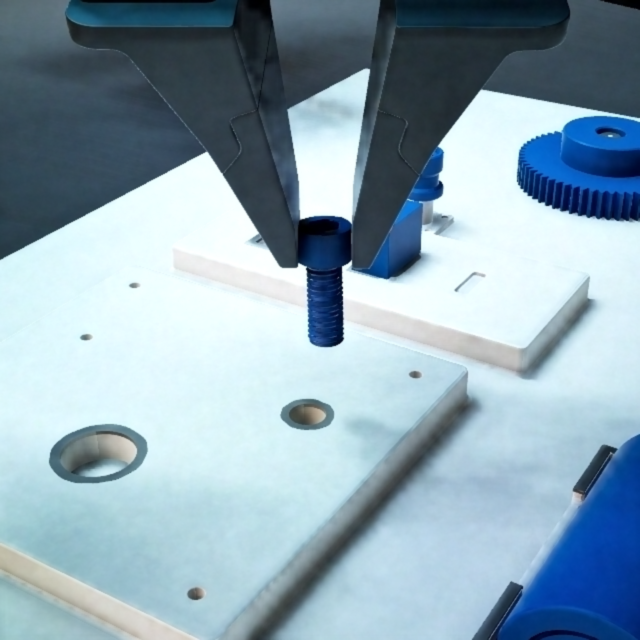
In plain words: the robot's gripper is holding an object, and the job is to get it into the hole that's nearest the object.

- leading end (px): x=326, y=339
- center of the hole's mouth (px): x=307, y=414
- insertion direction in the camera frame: [0.00, 0.87, 0.50]
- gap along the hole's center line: 18.8 mm
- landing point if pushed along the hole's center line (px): x=325, y=407
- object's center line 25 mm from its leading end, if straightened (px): x=326, y=241
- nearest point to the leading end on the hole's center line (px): x=306, y=346

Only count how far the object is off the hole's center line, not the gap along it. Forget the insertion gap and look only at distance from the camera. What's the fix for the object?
Move it toward the camera.

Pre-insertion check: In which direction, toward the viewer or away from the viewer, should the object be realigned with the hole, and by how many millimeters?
Toward the viewer, 3.0 mm

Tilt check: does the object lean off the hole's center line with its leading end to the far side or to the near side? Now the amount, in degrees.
near side, 4.5°

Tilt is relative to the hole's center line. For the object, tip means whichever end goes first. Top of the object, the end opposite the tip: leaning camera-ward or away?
Away
